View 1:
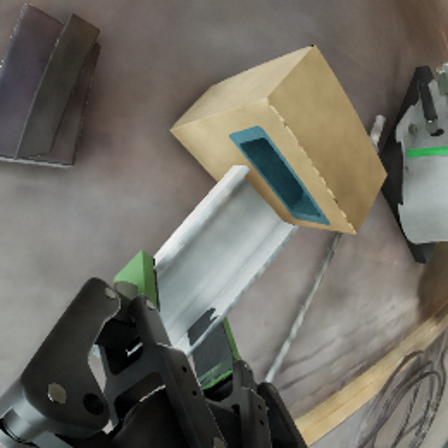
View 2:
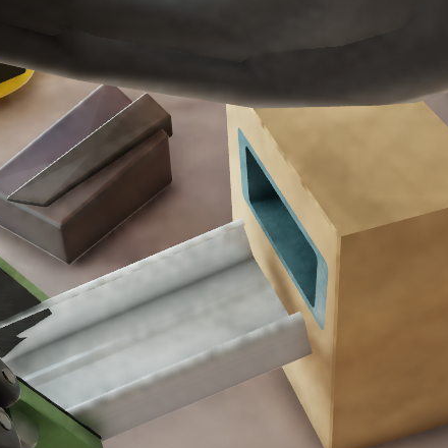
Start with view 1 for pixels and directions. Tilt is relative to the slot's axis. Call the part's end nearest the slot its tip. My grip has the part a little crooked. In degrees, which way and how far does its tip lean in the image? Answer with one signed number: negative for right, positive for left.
-4.9°
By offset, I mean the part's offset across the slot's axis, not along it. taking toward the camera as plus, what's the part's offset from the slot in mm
-17 mm
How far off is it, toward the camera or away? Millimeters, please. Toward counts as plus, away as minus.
-17 mm
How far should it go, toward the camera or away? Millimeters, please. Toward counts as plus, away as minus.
+17 mm
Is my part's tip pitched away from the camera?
No.
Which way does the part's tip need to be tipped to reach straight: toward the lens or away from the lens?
Away from the lens, by 8.8°.
